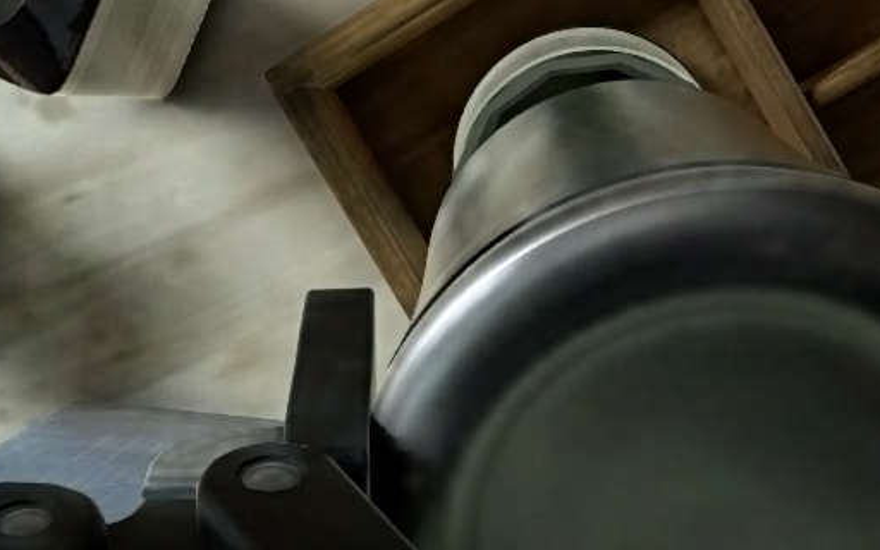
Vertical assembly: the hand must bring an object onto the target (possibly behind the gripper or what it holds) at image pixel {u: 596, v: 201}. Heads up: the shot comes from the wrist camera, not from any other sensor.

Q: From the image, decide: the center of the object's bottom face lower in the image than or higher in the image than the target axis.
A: Lower
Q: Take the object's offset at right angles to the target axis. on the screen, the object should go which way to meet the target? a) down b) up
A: b
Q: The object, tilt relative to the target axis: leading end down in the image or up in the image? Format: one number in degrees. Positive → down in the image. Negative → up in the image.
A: -16
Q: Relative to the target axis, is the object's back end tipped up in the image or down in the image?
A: Down
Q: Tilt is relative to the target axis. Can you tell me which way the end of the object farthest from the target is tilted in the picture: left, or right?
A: Right
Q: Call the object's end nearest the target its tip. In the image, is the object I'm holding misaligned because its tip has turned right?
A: No
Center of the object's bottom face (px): (622, 268)
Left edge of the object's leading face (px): (426, 274)
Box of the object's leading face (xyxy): [426, 77, 819, 438]
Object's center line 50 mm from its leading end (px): (695, 466)
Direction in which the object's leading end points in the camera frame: [0.01, -0.45, 0.90]
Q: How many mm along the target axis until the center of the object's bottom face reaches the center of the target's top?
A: Can't tell exactly when looking along the axis: about 18 to 42 mm. A side view would settle it.
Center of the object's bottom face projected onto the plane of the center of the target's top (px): (614, 244)
